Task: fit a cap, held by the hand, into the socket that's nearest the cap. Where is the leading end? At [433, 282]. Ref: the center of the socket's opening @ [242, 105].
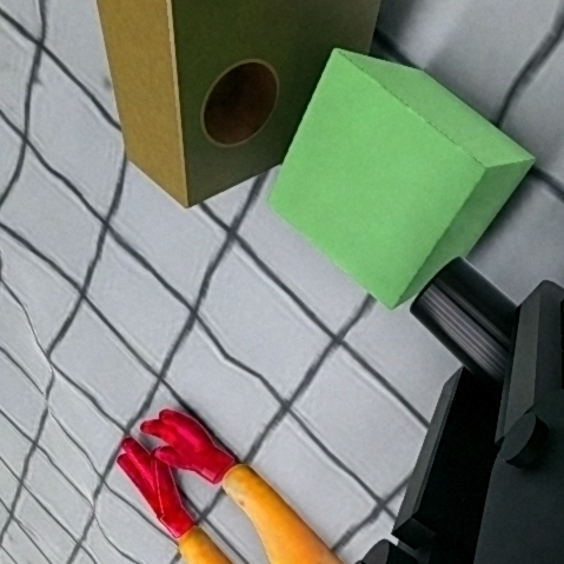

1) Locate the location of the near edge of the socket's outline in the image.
[216, 83]
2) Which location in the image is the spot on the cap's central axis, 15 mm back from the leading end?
[496, 340]
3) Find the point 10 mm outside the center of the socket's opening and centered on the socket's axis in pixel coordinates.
[280, 136]
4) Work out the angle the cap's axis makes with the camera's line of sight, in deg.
83°
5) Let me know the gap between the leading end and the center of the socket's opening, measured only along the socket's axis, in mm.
49.9 mm
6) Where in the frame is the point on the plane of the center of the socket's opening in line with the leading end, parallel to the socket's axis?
[235, 120]
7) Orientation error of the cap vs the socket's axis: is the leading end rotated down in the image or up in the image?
up
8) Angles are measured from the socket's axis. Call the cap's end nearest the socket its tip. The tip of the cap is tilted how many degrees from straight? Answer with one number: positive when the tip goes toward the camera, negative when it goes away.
+2°
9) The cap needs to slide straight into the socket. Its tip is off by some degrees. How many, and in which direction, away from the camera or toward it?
2 degrees, toward the camera.
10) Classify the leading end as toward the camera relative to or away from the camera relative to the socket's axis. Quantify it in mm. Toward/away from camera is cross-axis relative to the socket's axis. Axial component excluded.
away, 1.1 mm
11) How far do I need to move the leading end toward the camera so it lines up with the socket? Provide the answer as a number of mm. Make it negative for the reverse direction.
+1.1
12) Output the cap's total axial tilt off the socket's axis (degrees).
4°
